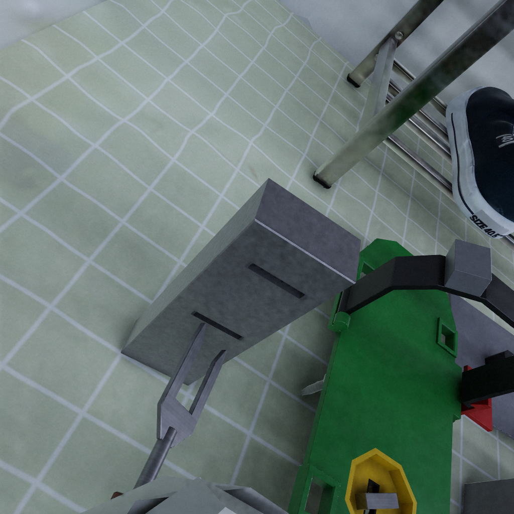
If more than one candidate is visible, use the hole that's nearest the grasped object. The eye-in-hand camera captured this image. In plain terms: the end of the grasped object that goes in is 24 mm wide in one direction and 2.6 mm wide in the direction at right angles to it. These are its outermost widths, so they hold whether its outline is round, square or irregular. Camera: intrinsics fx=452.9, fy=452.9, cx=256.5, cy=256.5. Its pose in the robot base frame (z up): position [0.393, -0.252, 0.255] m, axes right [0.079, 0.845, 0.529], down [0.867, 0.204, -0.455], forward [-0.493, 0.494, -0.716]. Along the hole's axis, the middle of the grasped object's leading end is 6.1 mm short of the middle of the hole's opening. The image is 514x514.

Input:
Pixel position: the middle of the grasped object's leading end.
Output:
[214, 337]

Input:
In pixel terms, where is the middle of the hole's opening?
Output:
[217, 325]

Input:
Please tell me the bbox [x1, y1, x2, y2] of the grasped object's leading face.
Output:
[200, 322, 227, 351]

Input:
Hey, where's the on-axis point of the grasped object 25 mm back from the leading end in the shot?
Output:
[191, 384]

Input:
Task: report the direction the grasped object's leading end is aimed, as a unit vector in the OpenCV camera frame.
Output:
[0.33, -0.70, 0.63]

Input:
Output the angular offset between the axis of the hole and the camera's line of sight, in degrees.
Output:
60.2°

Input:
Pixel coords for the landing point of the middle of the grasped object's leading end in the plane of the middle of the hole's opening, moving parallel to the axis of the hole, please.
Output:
[218, 326]

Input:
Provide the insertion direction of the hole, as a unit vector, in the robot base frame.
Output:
[-0.93, 0.36, 0.00]

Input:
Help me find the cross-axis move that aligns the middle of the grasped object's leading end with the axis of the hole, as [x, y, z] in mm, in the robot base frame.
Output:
[-0.1, -0.3, 0.0]

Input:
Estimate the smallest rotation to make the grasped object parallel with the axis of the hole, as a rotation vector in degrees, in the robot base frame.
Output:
[-1, -2, 6]

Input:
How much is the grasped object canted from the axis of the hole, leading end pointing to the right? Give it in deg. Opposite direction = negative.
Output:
6.0

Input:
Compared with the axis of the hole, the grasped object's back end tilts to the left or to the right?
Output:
left

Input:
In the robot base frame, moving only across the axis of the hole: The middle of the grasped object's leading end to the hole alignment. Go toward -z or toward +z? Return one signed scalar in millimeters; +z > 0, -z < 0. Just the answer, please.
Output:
0.0

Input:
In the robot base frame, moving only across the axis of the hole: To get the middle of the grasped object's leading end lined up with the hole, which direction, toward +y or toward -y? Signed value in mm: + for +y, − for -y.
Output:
-0.3

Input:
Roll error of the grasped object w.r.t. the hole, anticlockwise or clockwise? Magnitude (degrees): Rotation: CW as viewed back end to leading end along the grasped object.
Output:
clockwise, 31.0°

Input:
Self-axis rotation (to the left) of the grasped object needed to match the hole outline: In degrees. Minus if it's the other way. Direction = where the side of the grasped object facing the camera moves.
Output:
31.0
